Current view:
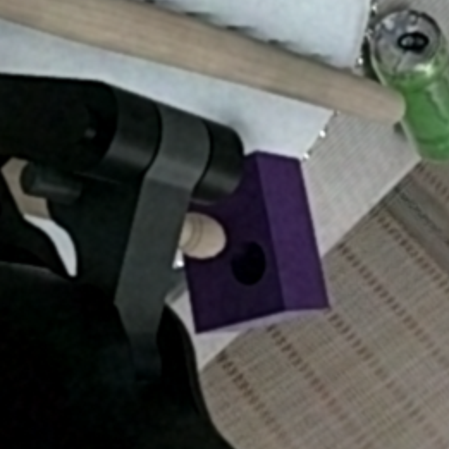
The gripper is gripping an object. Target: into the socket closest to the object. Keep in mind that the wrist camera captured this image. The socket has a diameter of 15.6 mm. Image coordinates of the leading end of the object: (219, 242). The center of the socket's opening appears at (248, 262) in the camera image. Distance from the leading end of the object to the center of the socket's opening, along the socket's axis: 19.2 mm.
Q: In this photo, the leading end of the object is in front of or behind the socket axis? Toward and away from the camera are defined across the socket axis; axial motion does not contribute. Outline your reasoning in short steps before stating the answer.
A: Leading end at (219, 242), socket at (248, 262)
Gap along the axis ≈ 19.2 mm
Pushed straight in, it lands at (257, 244)
Its miss has a component of 8.4 px toward the viewer
Scale that way ≈ 2.23 px/mm
Offset = 8.4 / 2.23 = 3.8 mm
=> in front

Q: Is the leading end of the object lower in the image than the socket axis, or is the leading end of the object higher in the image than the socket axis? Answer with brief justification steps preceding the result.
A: Leading end at (219, 242), socket at (248, 262)
Gap along the axis ≈ 19.2 mm
Pushed straight in, it lands at (257, 244)
Its miss has a component of 19.0 px toward the top of the picture
Scale that way ≈ 2.9 px/mm
Offset = 19.0 / 2.9 = 6.6 mm
=> higher

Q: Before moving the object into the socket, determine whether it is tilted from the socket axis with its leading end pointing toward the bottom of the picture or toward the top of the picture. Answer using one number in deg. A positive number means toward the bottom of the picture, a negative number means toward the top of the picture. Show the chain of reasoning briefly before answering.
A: Leading end at (219, 242)
50 mm back along its center line: (94, 204)
If it were straight, that would be at (100, 236)
The difference has a component of 32.7 px toward the top of the picture
At about 3.53 px/mm, that's 32.7 / 3.53 = 9.3 mm
Its rear end leans asin(9.3 / 50) = 11° that way, so its leading end points toward the bottom of the picture
=> 11

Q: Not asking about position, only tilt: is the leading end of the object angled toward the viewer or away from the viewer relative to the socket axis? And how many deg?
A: 5° toward

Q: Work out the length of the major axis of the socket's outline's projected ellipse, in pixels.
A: 45

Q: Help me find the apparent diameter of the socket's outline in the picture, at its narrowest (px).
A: 34

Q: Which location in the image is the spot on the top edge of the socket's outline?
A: (248, 240)

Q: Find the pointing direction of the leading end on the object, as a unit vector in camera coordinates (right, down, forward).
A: [0.76, 0.24, 0.61]

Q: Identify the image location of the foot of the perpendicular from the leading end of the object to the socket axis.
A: (210, 262)
